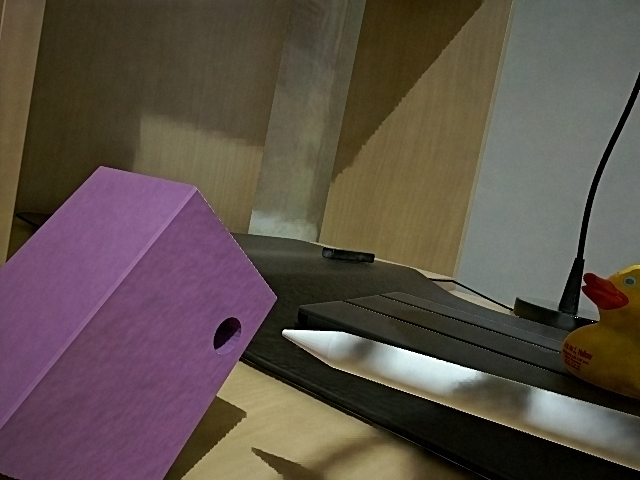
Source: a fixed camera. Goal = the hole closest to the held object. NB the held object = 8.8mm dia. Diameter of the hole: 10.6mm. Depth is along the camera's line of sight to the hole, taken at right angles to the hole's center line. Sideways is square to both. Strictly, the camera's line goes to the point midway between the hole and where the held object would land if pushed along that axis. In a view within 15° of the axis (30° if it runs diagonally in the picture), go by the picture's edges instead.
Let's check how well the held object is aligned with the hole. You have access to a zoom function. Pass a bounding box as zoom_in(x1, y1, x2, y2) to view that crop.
zoom_in(170, 210, 390, 430)
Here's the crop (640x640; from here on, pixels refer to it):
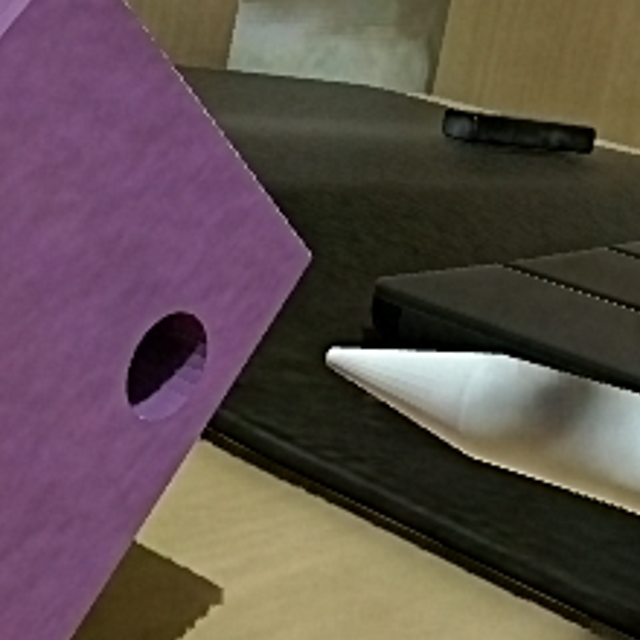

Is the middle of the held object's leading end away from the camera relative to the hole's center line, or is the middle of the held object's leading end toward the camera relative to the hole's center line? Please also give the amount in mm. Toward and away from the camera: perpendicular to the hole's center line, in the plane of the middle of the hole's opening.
away, 1.5 mm

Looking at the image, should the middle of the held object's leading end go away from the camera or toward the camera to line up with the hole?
toward

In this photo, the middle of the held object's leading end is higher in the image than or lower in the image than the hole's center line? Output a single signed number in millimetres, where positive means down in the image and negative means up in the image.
-6.5

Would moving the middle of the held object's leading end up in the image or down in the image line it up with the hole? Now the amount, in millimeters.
down, 6.5 mm

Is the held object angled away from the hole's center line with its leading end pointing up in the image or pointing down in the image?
down
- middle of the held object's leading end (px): [329, 356]
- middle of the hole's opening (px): [168, 366]
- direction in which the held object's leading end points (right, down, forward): [-0.83, -0.14, 0.54]
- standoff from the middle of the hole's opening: 15.6 mm
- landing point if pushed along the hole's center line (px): [204, 306]
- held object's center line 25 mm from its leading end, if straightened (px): [566, 450]
